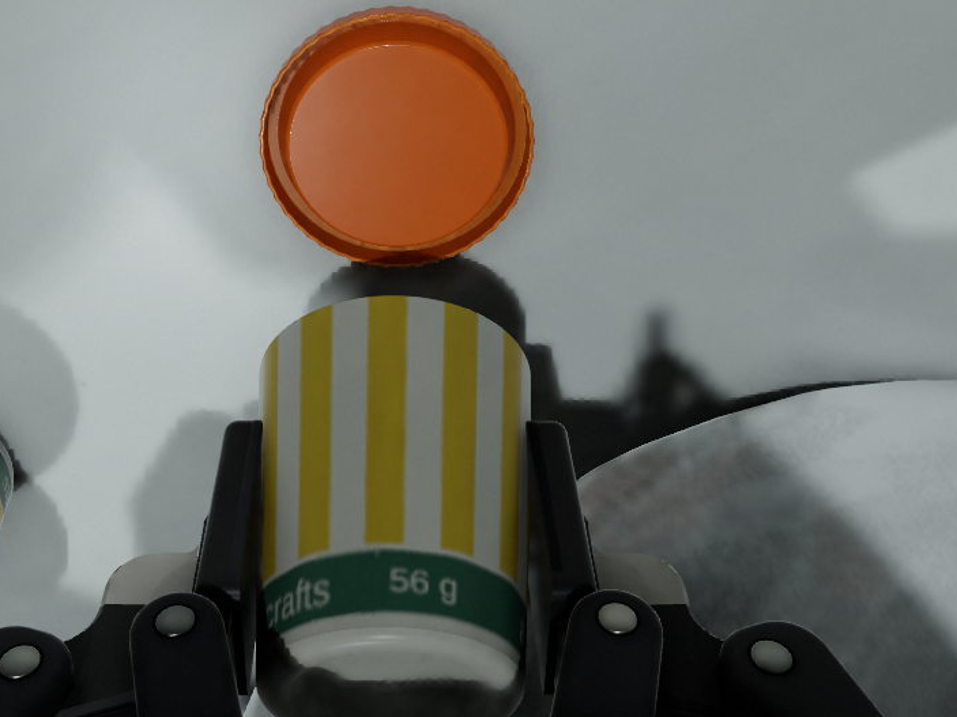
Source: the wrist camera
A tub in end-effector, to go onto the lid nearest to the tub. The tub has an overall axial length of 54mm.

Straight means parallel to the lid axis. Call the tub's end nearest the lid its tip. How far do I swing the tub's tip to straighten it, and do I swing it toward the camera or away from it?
19°, away from the camera

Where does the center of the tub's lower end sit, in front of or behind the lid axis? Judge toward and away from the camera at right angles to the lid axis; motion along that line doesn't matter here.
behind
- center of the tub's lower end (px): [394, 383]
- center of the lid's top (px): [396, 149]
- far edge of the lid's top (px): [395, 250]
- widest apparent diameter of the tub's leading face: 271 px
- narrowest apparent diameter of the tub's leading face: 163 px
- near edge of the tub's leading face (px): [395, 295]
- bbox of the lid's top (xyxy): [283, 40, 509, 249]
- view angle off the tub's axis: 53°
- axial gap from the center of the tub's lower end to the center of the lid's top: 35.4 mm
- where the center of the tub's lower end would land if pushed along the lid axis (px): [396, 281]
